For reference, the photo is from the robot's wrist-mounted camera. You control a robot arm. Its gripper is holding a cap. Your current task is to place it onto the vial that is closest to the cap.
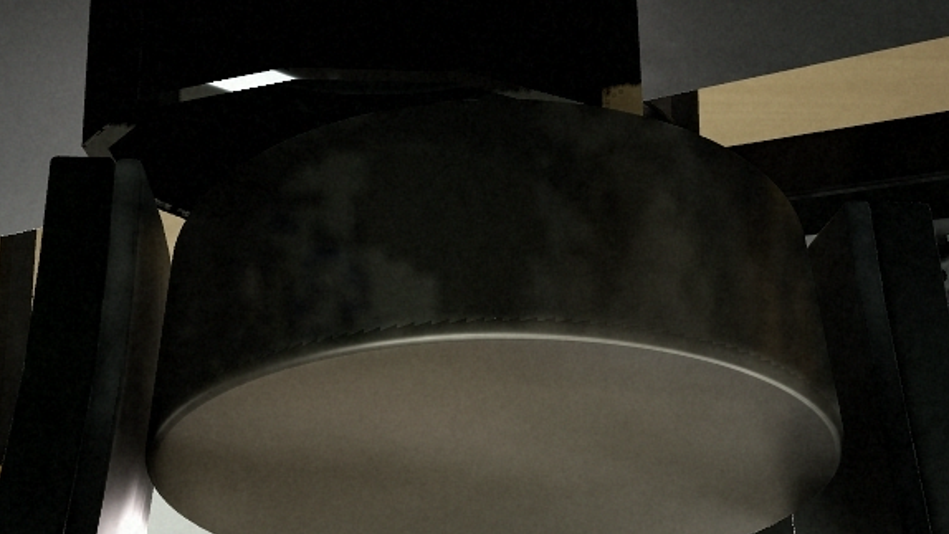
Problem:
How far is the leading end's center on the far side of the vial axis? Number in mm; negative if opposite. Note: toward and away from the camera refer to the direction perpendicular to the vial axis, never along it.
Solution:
1.4
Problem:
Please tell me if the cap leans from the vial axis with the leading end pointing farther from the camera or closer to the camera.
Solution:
Farther
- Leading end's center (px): (488,292)
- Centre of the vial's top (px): (368,175)
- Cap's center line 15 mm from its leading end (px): (492,453)
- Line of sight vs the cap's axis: 60.7°
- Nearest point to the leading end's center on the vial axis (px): (368,290)
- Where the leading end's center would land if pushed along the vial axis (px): (485,179)
